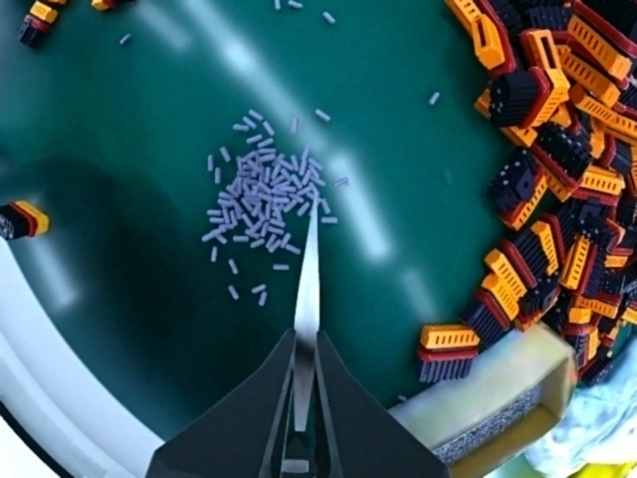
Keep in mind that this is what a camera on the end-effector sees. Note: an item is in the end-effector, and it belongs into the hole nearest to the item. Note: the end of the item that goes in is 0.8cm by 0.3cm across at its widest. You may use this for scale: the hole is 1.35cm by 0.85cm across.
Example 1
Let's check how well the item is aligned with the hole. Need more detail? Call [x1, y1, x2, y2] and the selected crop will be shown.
[250, 358, 370, 478]
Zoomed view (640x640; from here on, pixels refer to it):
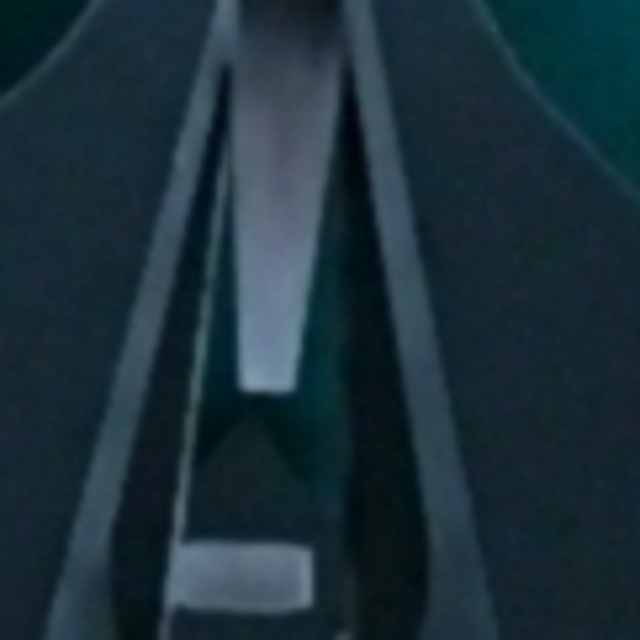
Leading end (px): (267, 385)
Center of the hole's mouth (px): (241, 576)
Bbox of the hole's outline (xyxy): [178, 545, 302, 606]
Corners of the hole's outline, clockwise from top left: (182, 545), (302, 547), (302, 606), (178, 603)
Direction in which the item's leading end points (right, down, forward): [-0.07, 0.95, 0.30]
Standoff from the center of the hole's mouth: 32 mm
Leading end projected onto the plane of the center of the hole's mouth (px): (273, 546)
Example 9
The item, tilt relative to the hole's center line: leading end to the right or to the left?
Left
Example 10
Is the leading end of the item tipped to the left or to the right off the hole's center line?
Left
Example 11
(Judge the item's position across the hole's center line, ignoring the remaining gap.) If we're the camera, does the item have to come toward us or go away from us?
toward us
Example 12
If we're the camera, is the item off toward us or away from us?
away from us
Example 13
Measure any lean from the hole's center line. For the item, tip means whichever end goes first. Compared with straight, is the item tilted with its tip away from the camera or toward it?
It's tilted with its tip away from the camera.
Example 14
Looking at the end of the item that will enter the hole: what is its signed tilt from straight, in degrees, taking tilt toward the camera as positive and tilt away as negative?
-5°
